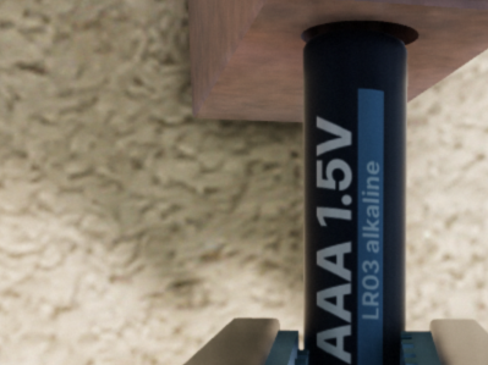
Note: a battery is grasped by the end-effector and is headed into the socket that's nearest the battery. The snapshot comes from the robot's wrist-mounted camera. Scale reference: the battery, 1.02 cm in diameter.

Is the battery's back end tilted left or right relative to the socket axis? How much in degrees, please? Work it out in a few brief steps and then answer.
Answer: Leading end at (355, 44)
20 mm back along its center line: (354, 252)
If it were straight, that would be at (357, 255)
The difference has a component of 2.7 px left
At about 9.92 px/mm, that's 2.7 / 9.92 = 0.3 mm
Its back end leans asin(0.3 / 20) = 1° that way, so its leading end points right
So: left, 1°
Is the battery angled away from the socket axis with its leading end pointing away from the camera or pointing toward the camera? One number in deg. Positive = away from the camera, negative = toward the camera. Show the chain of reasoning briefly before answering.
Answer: Leading end at (355, 44)
20 mm back along its center line: (354, 252)
If it were straight, that would be at (357, 255)
The difference has a component of 1.4 px toward the camera
At about 0.69 px/mm, that's 1.4 / 0.69 = 2.0 mm
Its back end leans asin(2.0 / 20) = 6° that way, so its leading end points away from the camera
So: 6
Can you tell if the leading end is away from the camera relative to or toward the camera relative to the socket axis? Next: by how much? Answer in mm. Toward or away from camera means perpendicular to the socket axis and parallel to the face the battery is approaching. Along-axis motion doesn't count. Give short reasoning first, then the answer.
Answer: Leading end at (355, 44), socket at (359, 36)
Gap along the axis ≈ 0.8 mm
Pushed straight in, it lands at (355, 36)
Its miss has a component of 0.4 px toward the camera
Scale that way ≈ 2.68 px/mm
Offset = 0.4 / 2.68 = 0.1 mm
So: toward, 0.1 mm
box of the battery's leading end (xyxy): [303, 24, 407, 62]
